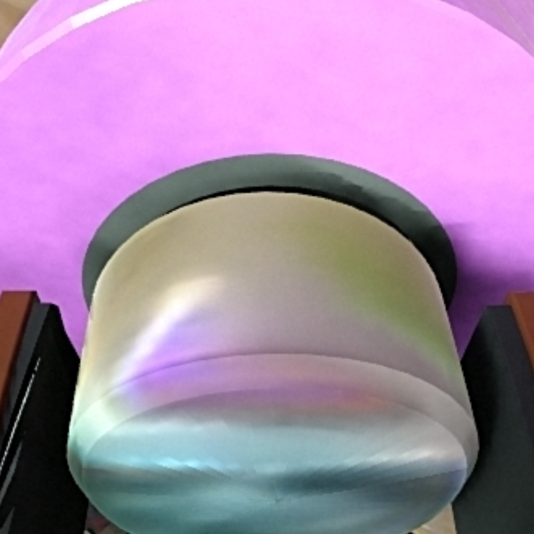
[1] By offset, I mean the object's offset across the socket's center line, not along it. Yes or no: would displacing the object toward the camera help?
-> No
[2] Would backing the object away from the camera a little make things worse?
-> No
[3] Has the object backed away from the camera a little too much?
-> No
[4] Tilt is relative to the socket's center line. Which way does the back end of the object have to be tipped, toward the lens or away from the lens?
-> Away from the lens
